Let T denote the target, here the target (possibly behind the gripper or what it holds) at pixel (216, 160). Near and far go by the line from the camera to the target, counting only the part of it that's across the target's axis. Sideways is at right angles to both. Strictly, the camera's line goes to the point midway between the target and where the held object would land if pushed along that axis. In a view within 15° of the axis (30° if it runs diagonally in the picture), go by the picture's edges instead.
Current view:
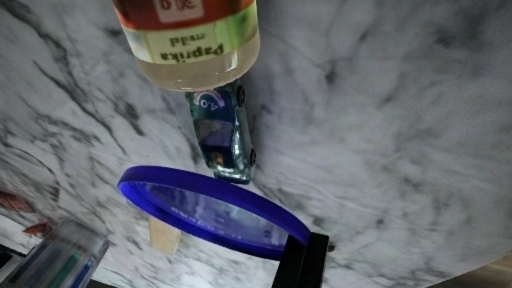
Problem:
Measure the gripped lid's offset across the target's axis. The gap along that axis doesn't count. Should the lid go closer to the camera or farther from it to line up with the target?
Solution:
Closer
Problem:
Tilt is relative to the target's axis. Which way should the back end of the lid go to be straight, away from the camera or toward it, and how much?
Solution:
Toward the camera, 14 degrees.
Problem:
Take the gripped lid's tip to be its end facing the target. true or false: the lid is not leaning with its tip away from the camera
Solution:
true
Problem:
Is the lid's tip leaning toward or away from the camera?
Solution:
It's leaning toward the camera.
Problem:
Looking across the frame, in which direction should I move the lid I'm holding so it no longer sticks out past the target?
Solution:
To the left.
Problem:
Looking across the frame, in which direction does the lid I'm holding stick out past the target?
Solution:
To the right.
